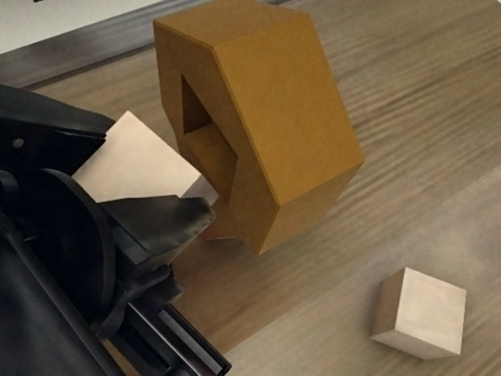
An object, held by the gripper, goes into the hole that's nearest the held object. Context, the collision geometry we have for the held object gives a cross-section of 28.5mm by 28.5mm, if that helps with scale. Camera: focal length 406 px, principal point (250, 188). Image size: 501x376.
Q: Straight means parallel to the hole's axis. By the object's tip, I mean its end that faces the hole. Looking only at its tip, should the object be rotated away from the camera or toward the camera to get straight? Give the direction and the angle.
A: Away from the camera, 9°
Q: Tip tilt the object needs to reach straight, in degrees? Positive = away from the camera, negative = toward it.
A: +9°
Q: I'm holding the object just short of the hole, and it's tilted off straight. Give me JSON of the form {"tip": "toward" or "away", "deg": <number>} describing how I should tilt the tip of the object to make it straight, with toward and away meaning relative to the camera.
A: {"tip": "away", "deg": 9}
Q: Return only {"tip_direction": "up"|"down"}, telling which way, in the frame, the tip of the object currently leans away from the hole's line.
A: {"tip_direction": "up"}
